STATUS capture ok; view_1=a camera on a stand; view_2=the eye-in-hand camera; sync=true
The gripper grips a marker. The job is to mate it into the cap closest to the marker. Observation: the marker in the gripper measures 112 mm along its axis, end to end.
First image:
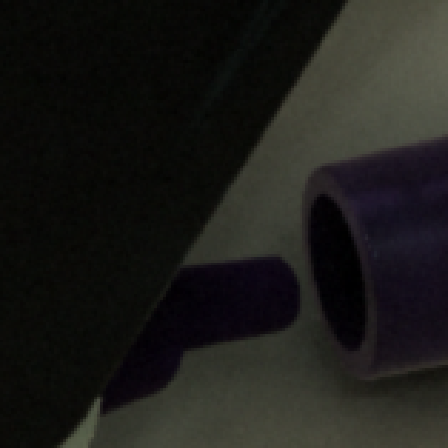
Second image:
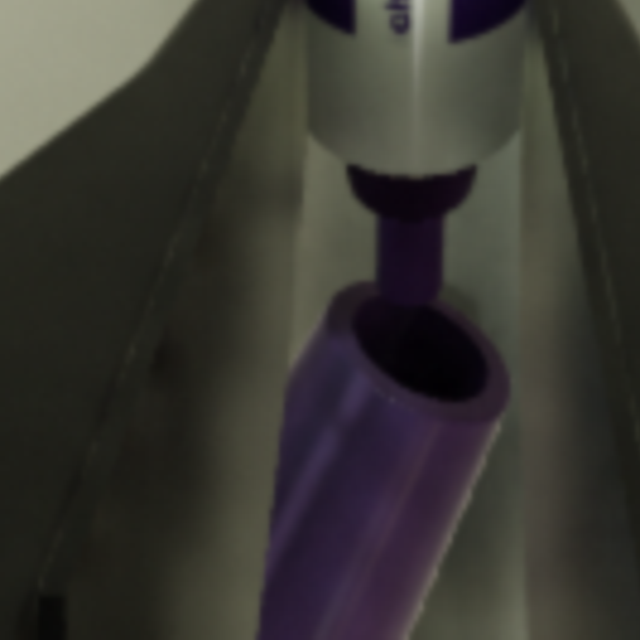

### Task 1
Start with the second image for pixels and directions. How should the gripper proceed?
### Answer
Swing the marker's tail end 19 degrees right and 18 degrees away from the camera, pivoting on its leading end. Move the marker 2.3 mm right. Then guide it straight in.
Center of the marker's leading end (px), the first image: (297, 289)
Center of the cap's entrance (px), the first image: (336, 273)
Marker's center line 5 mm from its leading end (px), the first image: (236, 299)
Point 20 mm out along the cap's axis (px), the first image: (21, 339)
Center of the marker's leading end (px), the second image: (409, 301)
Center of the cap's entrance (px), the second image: (420, 347)
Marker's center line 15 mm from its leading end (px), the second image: (412, 143)
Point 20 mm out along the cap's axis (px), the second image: (533, 126)
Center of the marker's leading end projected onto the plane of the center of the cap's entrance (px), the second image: (389, 339)
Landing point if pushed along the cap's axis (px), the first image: (348, 278)
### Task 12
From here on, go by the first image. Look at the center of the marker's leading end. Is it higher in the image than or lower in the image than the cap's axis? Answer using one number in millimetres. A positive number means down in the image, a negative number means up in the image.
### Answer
+0.5
